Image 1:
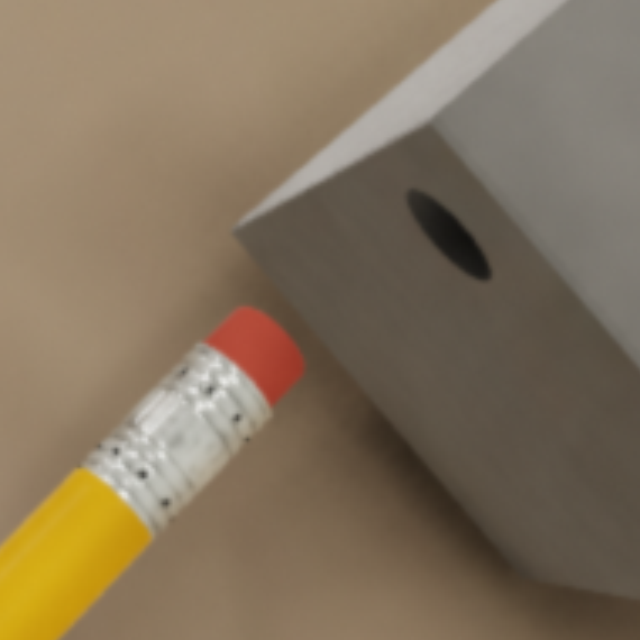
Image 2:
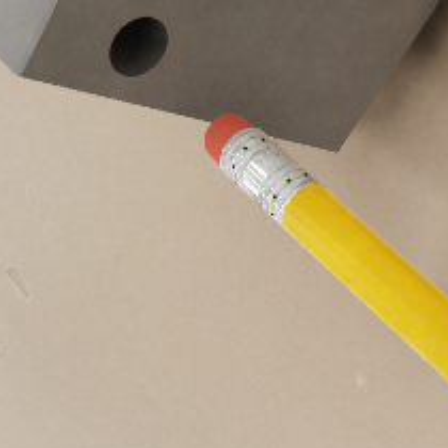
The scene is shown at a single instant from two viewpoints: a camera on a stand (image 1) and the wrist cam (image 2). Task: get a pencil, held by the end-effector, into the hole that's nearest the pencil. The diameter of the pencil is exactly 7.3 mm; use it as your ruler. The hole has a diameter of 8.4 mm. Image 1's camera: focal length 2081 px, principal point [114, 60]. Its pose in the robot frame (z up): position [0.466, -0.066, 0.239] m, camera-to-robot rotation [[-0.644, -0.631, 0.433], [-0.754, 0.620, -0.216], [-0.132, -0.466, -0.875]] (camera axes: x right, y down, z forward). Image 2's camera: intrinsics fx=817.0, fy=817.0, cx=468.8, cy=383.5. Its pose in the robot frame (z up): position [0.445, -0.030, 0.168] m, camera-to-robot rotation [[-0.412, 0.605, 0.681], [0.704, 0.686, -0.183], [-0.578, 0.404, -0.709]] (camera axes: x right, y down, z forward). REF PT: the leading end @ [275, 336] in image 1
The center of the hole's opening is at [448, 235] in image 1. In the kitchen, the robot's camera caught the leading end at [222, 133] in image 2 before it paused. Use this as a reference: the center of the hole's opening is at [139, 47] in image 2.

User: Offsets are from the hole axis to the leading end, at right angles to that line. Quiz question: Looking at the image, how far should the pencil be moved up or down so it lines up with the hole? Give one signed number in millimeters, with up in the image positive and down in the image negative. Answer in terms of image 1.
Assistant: -2.7 mm
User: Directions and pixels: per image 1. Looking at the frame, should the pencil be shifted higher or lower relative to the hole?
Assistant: Lower
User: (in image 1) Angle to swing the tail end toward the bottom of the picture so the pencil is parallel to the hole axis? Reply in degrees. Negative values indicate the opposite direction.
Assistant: -4
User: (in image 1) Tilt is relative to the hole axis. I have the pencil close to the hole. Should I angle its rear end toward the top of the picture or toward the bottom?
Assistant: Top
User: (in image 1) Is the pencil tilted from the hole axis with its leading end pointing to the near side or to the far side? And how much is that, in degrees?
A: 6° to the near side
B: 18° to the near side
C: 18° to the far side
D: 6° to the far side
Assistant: D
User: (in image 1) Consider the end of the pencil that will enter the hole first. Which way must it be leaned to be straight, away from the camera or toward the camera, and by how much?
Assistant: Toward the camera, 6°
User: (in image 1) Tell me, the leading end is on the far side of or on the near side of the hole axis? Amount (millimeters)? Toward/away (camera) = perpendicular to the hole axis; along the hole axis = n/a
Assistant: Far side, 4.4 mm
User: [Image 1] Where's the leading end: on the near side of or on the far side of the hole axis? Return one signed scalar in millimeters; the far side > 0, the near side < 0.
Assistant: 4.4
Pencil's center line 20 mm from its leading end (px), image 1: [80, 537]
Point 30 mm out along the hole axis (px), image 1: [128, 518]
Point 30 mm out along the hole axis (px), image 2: [297, 200]
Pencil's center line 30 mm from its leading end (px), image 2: [376, 274]
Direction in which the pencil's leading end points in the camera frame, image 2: [-0.70, -0.65, 0.30]
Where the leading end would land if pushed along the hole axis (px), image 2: [157, 70]
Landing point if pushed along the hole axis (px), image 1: [409, 217]
